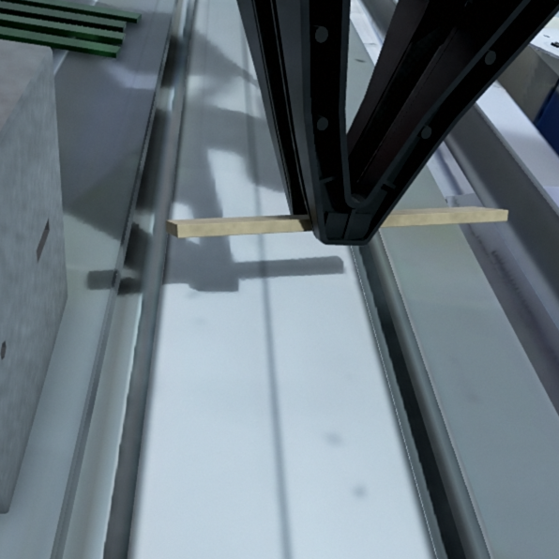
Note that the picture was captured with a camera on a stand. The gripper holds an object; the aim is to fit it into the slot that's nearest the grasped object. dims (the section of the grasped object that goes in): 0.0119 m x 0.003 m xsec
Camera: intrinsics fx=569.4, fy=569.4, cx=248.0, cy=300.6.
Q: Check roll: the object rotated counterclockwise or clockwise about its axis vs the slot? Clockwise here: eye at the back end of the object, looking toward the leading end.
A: Clockwise

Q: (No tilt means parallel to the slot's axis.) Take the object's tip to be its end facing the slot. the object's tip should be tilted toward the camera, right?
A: no

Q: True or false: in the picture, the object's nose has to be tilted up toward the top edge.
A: True

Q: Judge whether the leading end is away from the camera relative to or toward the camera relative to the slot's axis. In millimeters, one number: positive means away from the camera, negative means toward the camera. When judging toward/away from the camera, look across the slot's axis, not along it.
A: -3.1

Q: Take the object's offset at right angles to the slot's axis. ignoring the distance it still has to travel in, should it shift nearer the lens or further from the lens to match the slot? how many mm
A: further from the lens, 3.1 mm

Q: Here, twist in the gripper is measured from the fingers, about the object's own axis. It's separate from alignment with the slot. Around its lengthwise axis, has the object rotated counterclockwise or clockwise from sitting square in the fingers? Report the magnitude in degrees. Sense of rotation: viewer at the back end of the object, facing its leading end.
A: Clockwise, 14.5 degrees

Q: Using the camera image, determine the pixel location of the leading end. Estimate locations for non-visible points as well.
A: (169, 228)

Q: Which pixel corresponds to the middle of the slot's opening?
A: (43, 240)

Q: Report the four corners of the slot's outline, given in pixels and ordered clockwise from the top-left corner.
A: (48, 218), (49, 230), (37, 263), (36, 250)

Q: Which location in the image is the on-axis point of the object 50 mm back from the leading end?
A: (359, 219)

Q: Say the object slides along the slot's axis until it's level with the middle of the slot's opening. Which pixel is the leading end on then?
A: (42, 215)
